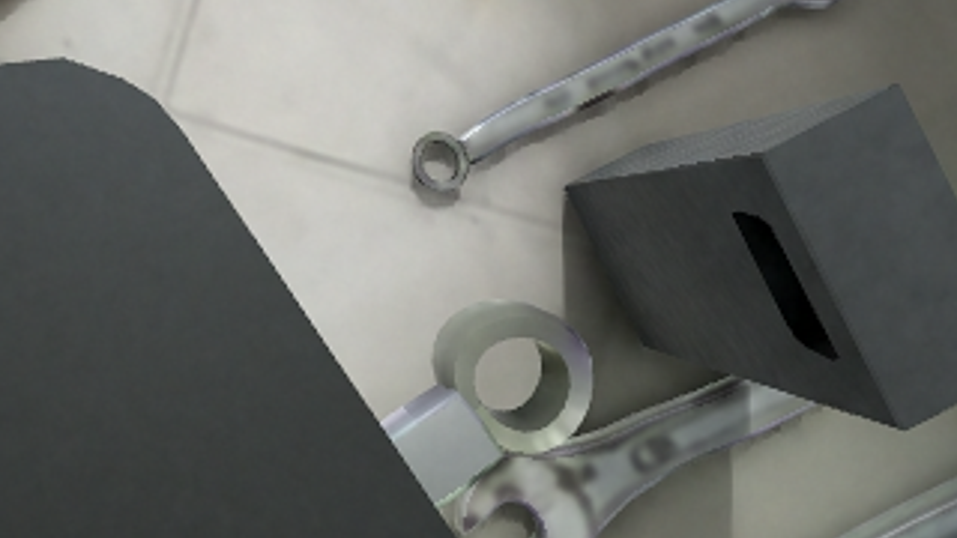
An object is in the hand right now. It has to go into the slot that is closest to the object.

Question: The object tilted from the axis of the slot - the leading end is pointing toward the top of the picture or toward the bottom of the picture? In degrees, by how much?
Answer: up, 8°

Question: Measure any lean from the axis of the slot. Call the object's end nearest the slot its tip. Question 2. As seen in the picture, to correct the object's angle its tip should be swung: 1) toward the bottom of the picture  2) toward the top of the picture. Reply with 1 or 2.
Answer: 1

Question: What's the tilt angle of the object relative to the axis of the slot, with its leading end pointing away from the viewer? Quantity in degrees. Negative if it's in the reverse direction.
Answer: 1

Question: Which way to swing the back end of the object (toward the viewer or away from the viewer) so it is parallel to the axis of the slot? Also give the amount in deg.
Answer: away, 1°
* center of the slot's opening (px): (782, 283)
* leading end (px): (573, 333)
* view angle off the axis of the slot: 65°
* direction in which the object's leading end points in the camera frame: [0.83, -0.56, 0.07]
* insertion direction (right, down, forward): [0.89, -0.45, 0.01]
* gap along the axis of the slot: 32 mm
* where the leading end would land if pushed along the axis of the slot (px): (755, 240)
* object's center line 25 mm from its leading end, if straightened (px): (430, 406)
